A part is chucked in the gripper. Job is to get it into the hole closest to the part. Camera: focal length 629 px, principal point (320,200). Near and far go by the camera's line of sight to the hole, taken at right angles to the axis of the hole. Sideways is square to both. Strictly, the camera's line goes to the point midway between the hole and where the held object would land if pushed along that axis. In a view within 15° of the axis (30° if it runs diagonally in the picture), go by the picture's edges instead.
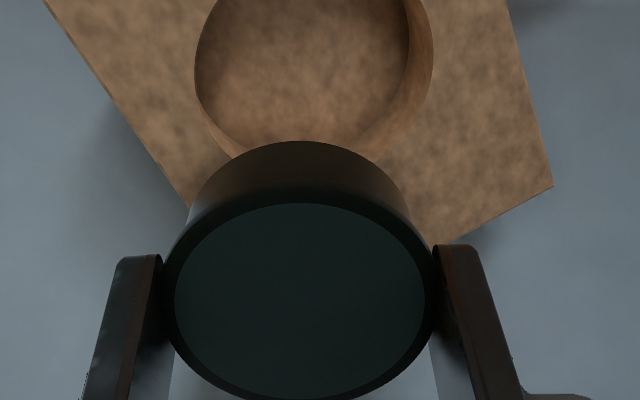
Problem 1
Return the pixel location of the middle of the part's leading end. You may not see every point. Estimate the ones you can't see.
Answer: (300,243)
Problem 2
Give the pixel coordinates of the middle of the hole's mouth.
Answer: (319,75)
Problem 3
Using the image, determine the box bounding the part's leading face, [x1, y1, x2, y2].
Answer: [186, 139, 412, 329]
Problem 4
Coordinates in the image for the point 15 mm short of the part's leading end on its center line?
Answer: (300,291)
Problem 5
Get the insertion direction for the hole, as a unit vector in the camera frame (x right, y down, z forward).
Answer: [-0.26, -0.48, 0.84]
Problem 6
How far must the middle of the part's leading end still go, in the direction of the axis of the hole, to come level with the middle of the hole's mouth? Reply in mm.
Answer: 7.0 mm
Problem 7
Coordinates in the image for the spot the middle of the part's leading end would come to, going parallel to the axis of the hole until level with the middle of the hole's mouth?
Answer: (292,224)
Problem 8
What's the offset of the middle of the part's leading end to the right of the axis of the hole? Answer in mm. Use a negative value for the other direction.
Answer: -18.5
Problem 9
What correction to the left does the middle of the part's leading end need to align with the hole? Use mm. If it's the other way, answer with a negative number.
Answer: -18.5
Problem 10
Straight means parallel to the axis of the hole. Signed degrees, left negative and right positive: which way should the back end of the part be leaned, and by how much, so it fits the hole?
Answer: +12°
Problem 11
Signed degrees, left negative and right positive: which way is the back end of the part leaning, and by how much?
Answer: -12°
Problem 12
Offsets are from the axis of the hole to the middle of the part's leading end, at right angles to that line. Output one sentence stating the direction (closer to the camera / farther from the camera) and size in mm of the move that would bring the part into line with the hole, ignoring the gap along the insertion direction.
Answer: Move it 25.3 mm closer to the camera.
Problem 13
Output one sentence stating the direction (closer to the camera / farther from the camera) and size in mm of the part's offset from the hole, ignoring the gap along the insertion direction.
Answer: The part is 25.3 mm farther from the camera.
